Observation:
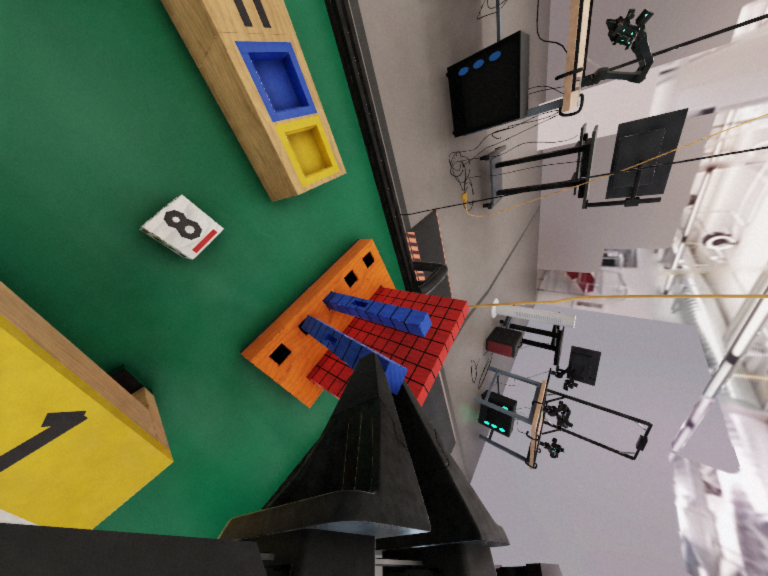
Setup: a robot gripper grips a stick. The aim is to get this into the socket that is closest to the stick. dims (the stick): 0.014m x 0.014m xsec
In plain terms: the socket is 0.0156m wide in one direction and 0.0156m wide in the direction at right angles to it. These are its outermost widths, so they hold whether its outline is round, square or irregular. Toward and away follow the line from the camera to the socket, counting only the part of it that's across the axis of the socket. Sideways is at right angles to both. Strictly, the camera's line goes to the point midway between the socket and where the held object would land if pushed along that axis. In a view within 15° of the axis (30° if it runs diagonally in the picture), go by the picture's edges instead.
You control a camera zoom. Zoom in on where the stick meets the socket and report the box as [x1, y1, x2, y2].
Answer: [260, 270, 360, 370]
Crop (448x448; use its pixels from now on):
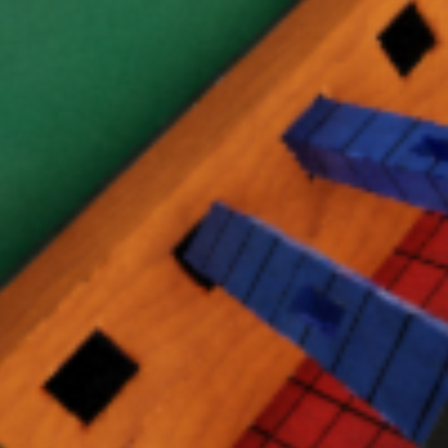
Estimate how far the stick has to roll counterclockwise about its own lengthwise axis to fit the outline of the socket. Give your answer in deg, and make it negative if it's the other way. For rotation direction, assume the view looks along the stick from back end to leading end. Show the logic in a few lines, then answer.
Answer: Across its leading end, its midline runs from x=211, y=269 to x=241, y=211
Matched to the socket, that would run from x=202, y=263 to x=250, y=218
So it's rolled about 22° counterclockwise
=> -22
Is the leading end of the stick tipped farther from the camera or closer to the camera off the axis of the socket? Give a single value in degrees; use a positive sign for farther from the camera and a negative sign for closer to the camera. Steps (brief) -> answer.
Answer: If it were straight, the stick would be seen about 36° from end-on
It's seen about 21° from end-on
Its back end leans 36 - 21 = 15° closer to the camera, so its leading end points farther from the camera
=> +15
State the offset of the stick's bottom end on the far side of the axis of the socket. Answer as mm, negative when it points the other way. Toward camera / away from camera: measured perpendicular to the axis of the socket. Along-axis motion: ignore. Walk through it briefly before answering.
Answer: Leading end at x=226, y=240, socket at x=216, y=248
Gap along the axis ≈ 4.7 mm
Pushed straight in, it lands at x=215, y=235
Its miss has a component of 6.4 px closer to the camera
Scale that way ≈ 3.71 px/mm
Offset = 6.4 / 3.71 = 1.7 mm
=> -1.7
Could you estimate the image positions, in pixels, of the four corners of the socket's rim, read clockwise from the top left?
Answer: x=221, y=197, x=260, y=244, x=210, y=298, x=168, y=252
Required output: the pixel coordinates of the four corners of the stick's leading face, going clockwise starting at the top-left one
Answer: x=213, y=199, x=268, y=223, x=239, y=280, x=182, y=257
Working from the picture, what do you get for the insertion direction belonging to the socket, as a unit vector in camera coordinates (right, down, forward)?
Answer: [-0.76, -0.12, 0.64]
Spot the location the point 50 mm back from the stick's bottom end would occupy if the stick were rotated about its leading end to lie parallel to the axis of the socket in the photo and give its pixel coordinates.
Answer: x=371, y=298
